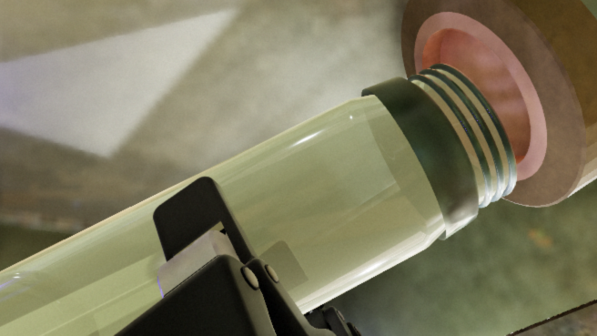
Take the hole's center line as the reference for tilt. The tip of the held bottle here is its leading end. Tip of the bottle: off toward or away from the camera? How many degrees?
Toward, 5°
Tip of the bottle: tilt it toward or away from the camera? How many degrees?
Away, 5°
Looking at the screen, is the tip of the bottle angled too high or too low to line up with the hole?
Too low
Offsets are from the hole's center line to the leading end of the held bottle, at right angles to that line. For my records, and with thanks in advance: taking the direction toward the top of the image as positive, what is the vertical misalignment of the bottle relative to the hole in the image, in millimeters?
-10.0 mm
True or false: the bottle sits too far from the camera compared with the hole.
True
